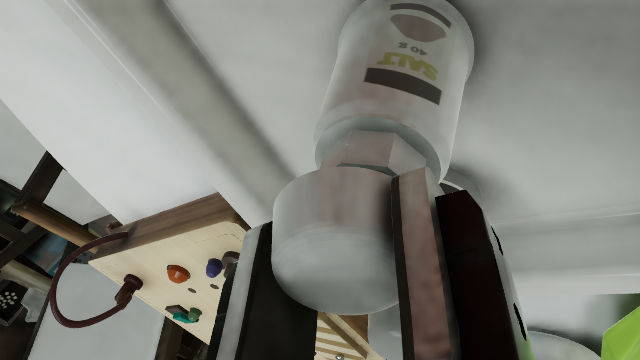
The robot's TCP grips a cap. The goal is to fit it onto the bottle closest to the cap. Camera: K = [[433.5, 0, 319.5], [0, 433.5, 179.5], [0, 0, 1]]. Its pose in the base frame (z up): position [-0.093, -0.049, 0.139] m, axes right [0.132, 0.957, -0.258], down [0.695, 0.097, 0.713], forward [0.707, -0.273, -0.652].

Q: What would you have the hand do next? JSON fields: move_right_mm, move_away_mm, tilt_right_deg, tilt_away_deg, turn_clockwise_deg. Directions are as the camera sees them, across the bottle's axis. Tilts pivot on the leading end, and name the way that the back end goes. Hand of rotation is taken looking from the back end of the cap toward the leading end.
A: {"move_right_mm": 3.2, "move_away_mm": 3.9, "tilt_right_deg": -10, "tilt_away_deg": 3, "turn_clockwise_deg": 0}

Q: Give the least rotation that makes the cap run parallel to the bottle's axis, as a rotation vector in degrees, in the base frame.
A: [11, 1, 0]

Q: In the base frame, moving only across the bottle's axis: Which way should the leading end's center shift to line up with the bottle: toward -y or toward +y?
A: +y

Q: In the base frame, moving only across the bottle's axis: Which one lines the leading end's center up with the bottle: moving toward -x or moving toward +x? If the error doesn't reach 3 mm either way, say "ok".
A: +x

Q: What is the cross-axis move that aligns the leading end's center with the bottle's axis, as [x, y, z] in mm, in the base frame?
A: [4.6, 2.2, 0.0]
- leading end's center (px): (347, 220)
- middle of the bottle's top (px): (366, 201)
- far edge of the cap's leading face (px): (337, 262)
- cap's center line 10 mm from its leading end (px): (345, 259)
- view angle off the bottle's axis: 50.2 degrees
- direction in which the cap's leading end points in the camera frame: [0.08, -0.71, 0.70]
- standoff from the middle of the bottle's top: 9.8 mm
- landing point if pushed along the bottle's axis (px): (356, 187)
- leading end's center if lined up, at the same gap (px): (358, 234)
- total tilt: 10.7 degrees
